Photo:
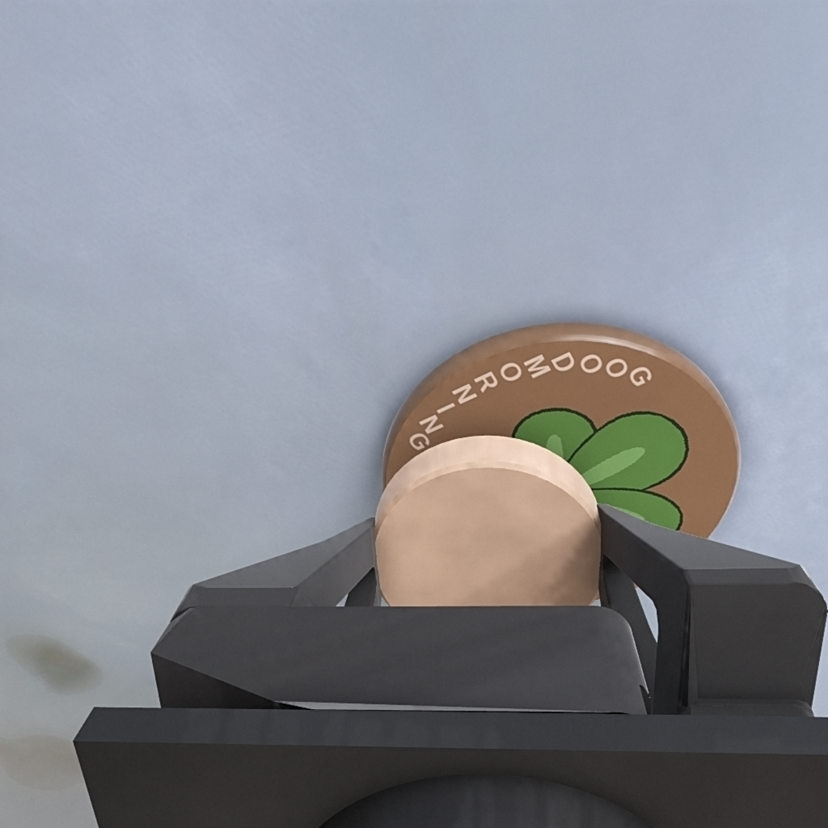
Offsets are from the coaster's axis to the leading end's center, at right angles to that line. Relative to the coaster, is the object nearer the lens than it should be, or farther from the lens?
Nearer

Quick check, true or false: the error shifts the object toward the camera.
True

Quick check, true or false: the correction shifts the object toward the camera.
False

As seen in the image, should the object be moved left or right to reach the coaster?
Right

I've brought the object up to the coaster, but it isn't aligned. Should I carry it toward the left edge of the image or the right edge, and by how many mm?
The right edge, 20 mm

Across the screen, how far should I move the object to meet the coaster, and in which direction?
20 mm to the right

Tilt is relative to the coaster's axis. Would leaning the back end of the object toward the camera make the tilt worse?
Yes

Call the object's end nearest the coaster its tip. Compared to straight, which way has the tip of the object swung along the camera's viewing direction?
Away from the camera

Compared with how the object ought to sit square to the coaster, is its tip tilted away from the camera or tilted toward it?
Away from the camera
